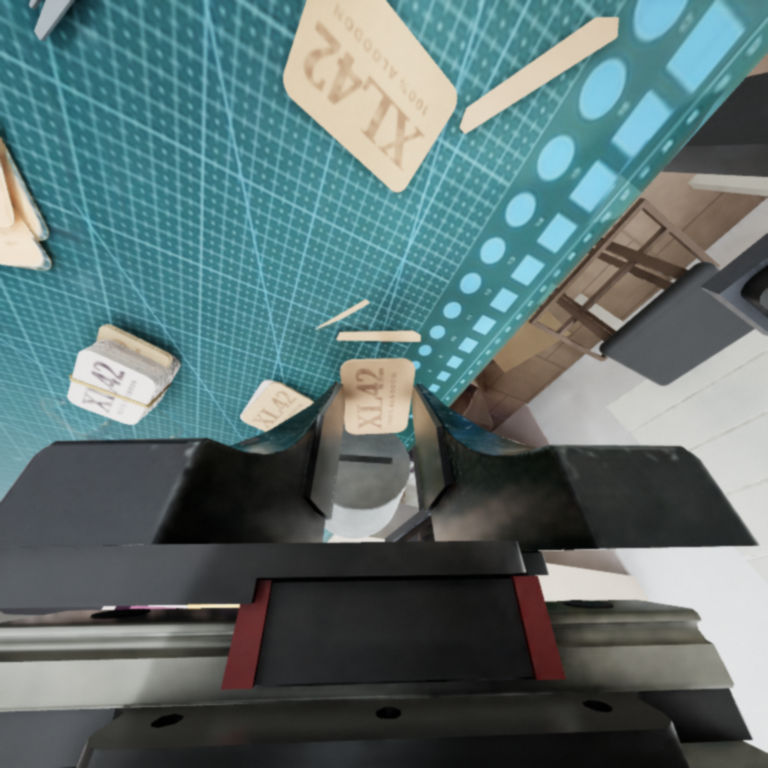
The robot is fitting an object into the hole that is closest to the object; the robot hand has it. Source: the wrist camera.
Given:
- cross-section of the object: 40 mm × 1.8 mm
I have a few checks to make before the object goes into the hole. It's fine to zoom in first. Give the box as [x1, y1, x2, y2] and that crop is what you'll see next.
[290, 310, 450, 470]
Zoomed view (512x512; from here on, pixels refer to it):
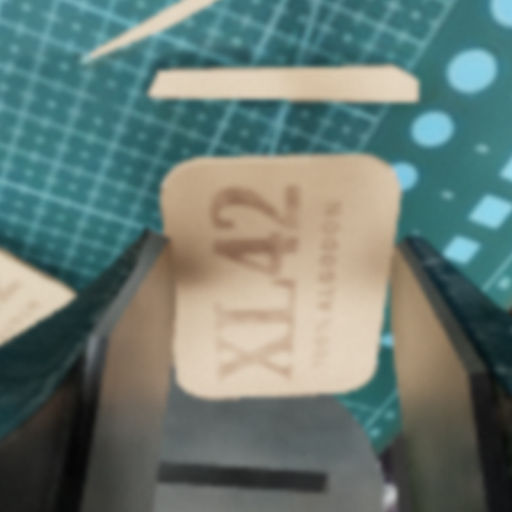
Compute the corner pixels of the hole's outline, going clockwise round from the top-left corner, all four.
[124, 459], [328, 472], [329, 493], [121, 480]
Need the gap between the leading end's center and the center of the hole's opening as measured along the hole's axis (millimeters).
16.6 mm
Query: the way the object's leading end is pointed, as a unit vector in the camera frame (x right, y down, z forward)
[-0.04, 0.76, 0.65]
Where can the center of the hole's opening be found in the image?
[227, 476]
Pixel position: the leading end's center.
[275, 392]
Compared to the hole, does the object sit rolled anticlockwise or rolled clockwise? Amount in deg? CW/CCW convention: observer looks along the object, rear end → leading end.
Anticlockwise, 3°
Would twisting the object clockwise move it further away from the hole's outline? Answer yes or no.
No
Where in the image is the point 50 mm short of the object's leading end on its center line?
[281, 202]
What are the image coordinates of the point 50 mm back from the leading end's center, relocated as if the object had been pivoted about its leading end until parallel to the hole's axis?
[315, 206]
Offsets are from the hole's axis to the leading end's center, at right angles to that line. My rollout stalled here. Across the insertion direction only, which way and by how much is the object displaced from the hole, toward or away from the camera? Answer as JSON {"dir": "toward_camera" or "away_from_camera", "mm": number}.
{"dir": "away_from_camera", "mm": 10.9}
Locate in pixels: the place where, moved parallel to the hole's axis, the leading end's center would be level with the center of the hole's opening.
[265, 439]
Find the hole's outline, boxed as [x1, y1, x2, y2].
[121, 459, 329, 493]
